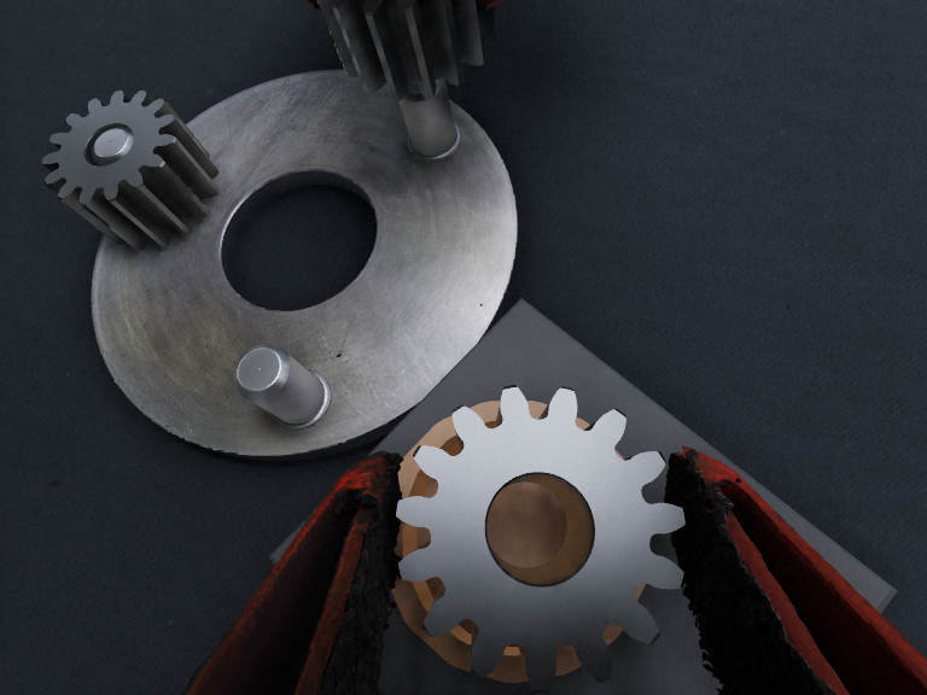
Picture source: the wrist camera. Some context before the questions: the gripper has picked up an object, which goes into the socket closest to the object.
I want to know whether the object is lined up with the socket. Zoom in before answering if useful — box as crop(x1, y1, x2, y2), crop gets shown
crop(220, 155, 760, 695)
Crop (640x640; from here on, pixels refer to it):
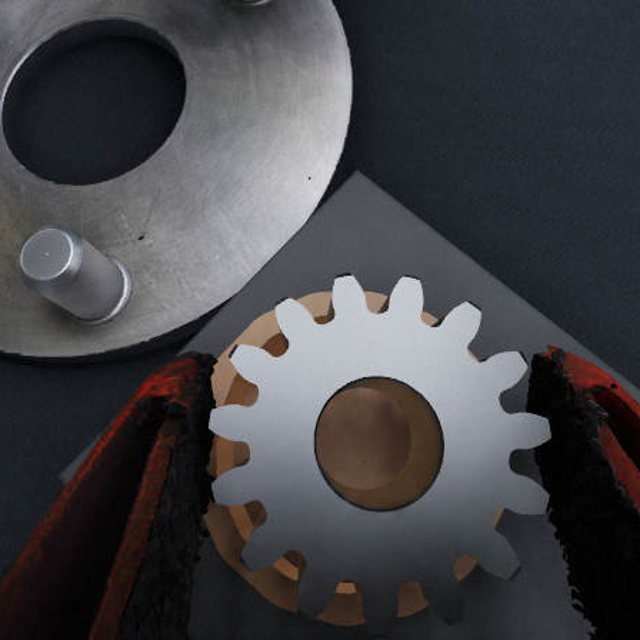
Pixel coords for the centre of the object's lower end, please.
[361, 437]
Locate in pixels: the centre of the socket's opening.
[344, 443]
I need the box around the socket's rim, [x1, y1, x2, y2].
[216, 315, 479, 591]
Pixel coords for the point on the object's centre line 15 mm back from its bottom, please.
[370, 440]
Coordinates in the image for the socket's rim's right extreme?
[481, 442]
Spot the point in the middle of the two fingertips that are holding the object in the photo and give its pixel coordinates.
[366, 409]
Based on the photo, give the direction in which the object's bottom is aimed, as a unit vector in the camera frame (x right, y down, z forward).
[0.02, 0.27, 0.96]
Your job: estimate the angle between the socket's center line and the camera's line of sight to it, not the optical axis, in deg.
5
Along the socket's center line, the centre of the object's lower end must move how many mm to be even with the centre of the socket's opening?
Hard to tell from nearly end-on: roughly 12 to 26 mm. A look from the side would help.
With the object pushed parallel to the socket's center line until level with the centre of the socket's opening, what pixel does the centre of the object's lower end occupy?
[365, 444]
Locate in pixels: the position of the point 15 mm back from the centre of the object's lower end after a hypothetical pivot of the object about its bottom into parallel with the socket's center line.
[358, 428]
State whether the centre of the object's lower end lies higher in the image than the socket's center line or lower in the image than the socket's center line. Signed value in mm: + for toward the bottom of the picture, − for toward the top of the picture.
0
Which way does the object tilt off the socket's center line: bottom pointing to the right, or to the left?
Left
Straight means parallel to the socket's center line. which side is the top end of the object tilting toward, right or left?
right
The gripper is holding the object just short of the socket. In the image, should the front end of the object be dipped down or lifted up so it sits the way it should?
down
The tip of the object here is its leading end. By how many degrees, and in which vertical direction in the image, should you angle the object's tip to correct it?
6° down
